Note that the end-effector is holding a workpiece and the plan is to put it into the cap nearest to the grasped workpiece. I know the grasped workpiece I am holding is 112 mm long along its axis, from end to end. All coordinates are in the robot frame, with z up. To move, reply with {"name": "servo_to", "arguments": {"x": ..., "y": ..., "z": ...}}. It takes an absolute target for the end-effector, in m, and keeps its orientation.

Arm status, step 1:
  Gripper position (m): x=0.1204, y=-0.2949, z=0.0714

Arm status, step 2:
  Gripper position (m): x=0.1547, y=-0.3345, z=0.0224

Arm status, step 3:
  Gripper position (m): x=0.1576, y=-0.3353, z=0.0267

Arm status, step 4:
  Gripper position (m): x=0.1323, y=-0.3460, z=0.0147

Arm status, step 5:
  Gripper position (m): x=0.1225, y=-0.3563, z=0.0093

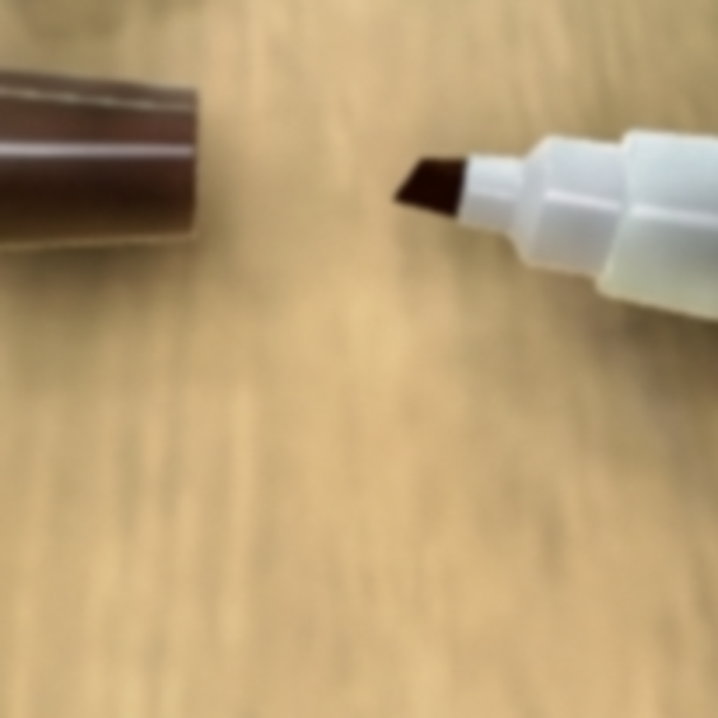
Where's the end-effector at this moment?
x=0.1225, y=-0.3563, z=0.0093
